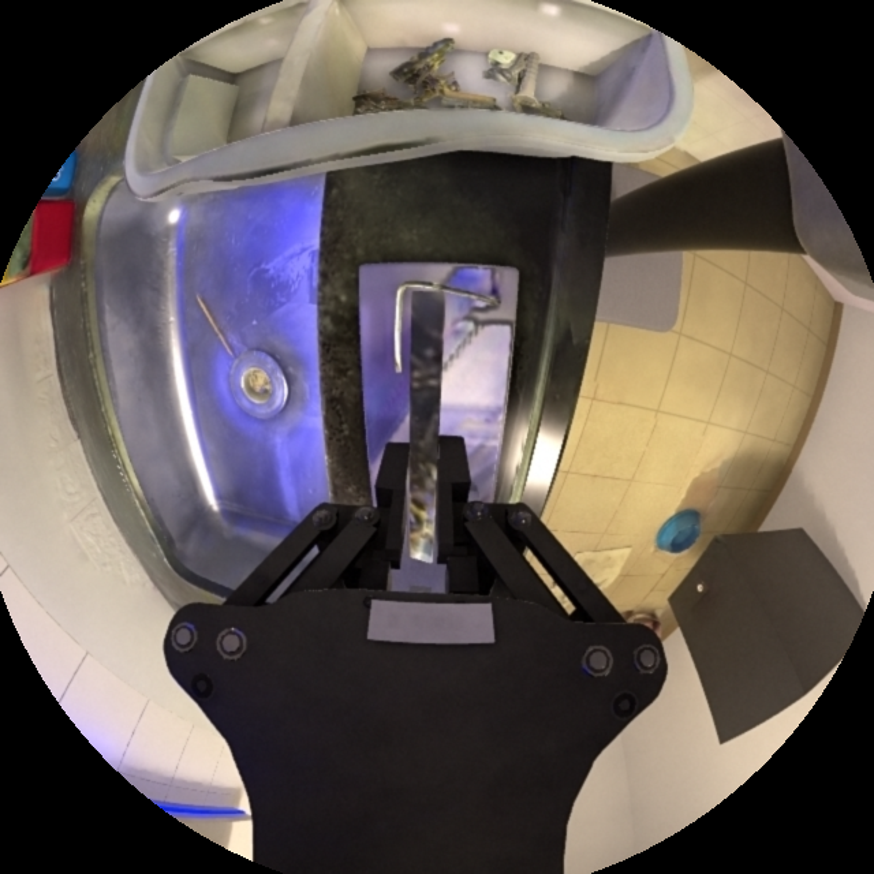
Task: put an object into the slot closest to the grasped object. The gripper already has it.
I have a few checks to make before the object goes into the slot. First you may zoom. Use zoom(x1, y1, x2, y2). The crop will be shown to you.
zoom(350, 500, 490, 640)
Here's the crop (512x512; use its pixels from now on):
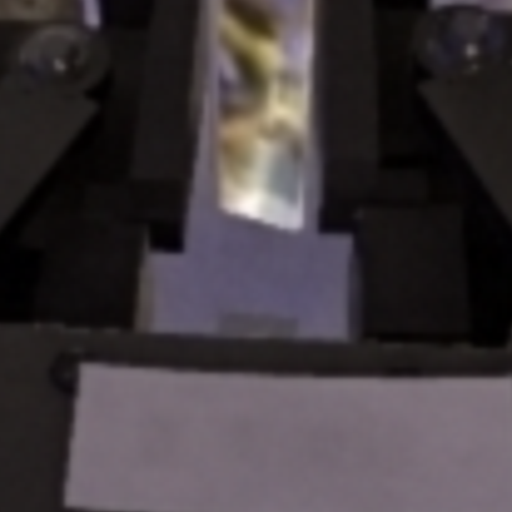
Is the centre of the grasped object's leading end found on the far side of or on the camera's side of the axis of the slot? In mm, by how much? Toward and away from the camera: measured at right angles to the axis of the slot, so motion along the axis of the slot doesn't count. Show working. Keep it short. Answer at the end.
Leading end at (261, 216), slot at (255, 324)
Gap along the axis ≈ 28.2 mm
Pushed straight in, it lands at (268, 363)
Its miss has a component of 39.2 px towards the camera
Scale that way ≈ 6.42 px/mm
Offset = 39.2 / 6.42 = 6.1 mm
Final answer: 6.1 mm to the camera's side
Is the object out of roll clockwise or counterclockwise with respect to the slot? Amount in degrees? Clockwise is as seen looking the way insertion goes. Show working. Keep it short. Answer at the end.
Across its leading end, its midline runs from (221, 204) to (300, 228)
Matched to the slot, that would run from (219, 212) to (303, 221)
So it's rolled about 14° clockwise
Final answer: 14° clockwise
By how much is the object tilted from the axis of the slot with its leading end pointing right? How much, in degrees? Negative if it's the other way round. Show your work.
Leading end at (261, 216)
20 mm back along its center line: (263, 78)
If it were straight, that would be at (255, 78)
The difference has a component of 8.4 px right
At about 10.65 px/mm, that's 8.4 / 10.65 = 0.8 mm
Its tail end leans asin(0.8 / 20) = 2° that way, so its leading end points left
Final answer: -2
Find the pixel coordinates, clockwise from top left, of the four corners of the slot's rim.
(215, 310), (299, 317), (296, 338), (211, 330)
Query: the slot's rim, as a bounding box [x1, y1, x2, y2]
[211, 310, 299, 338]
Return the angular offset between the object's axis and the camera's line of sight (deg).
41
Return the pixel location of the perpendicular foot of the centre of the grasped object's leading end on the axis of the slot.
(246, 175)
